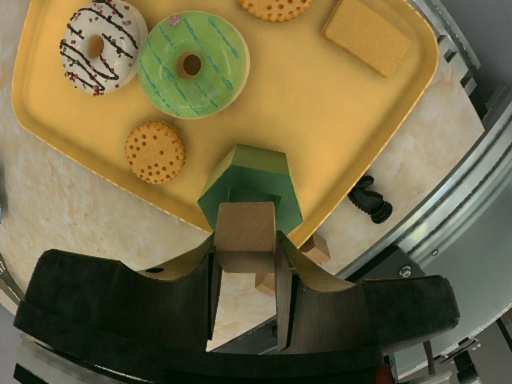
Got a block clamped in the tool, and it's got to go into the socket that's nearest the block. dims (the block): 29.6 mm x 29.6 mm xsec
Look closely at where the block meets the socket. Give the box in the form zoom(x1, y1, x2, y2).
zoom(190, 160, 330, 300)
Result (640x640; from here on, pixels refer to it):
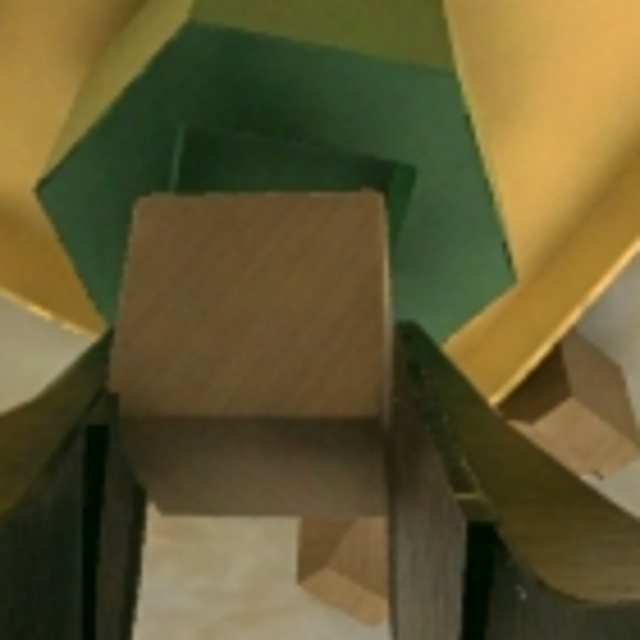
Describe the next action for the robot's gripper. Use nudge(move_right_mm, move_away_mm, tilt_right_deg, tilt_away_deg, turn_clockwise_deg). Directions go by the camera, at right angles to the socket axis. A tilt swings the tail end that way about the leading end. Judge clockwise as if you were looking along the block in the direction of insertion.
nudge(0.5, 4.5, -1, -21, 16)
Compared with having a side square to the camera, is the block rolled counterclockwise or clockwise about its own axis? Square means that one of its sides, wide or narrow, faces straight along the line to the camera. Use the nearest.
Counterclockwise
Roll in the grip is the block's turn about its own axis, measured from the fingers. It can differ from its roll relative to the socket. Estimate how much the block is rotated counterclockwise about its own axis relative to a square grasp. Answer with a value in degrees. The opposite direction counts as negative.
+8
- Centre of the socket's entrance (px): (278, 241)
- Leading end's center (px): (272, 260)
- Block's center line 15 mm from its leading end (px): (264, 363)
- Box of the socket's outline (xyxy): [149, 119, 420, 348]
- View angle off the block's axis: 56°
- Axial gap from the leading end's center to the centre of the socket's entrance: 11 mm
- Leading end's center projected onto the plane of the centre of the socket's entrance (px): (276, 214)
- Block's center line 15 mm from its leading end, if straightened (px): (264, 335)
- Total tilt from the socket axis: 21°
